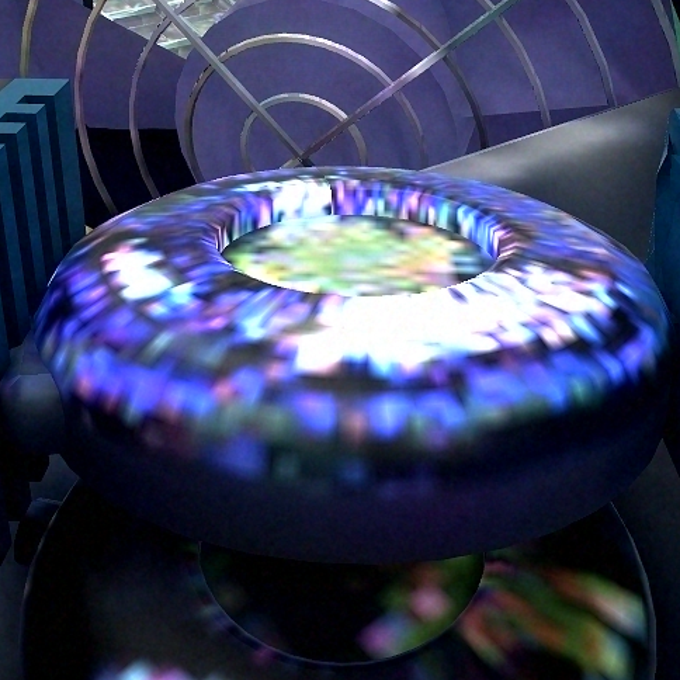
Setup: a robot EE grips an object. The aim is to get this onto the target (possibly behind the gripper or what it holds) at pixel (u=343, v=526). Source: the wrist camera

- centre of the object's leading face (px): (354, 380)
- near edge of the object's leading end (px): (344, 586)
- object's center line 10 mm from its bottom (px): (357, 257)
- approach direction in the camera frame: [-0.04, 0.83, 0.56]
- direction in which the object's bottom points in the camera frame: [-0.03, 0.93, 0.36]
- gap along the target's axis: 4.9 mm
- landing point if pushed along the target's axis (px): (351, 427)
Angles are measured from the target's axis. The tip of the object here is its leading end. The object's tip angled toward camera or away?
toward
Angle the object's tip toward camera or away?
away
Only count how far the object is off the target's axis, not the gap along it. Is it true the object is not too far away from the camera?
No
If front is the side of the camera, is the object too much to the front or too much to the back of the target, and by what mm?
Too much to the back, 9.7 mm.
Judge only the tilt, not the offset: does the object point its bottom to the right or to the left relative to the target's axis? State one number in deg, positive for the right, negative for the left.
1
